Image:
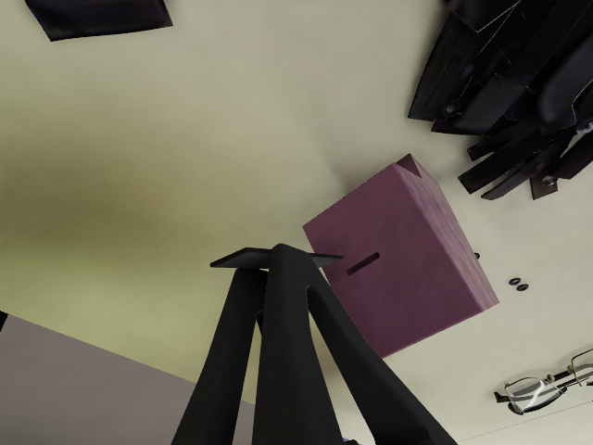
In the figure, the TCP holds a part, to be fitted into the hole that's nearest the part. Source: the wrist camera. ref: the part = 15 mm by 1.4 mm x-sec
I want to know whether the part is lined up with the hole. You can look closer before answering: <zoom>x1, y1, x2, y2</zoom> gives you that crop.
<zoom>260, 120, 460, 320</zoom>
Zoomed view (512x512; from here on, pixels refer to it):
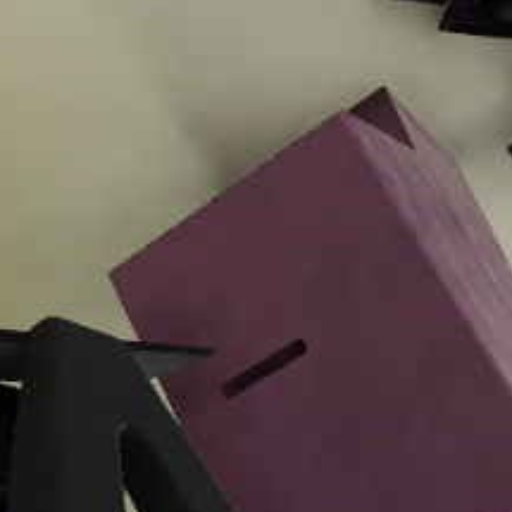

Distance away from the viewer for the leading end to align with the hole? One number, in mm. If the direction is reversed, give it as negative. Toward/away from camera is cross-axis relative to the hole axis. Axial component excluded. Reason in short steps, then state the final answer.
Leading end at (174, 366), hole at (263, 369)
Gap along the axis ≈ 8.6 mm
Pushed straight in, it lands at (199, 366)
Its miss has a component of 63.2 px away from the viewer
Scale that way ≈ 5.71 px/mm
Offset = 63.2 / 5.71 = 11.1 mm
So: -11.1

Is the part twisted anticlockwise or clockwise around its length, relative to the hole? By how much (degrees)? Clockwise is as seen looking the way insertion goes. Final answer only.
11 deg clockwise

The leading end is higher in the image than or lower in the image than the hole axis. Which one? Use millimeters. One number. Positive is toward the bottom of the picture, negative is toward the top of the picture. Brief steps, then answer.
Leading end at (174, 366), hole at (263, 369)
Gap along the axis ≈ 8.6 mm
Pushed straight in, it lands at (199, 366)
Its miss has a component of 2.2 px toward the top of the picture
Scale that way ≈ 6.3 px/mm
Offset = 2.2 / 6.3 = 0.3 mm
So: -0.3

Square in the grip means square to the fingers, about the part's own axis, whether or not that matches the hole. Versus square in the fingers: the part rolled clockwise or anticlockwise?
Clockwise

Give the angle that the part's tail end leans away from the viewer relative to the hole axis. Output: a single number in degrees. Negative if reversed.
0

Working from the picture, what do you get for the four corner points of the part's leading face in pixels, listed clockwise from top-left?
(133, 377), (214, 347), (216, 355), (135, 385)

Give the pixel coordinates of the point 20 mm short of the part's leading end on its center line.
(103, 362)

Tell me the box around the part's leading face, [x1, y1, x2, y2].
[133, 347, 216, 385]

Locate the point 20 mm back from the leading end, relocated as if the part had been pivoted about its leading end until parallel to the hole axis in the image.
(104, 366)
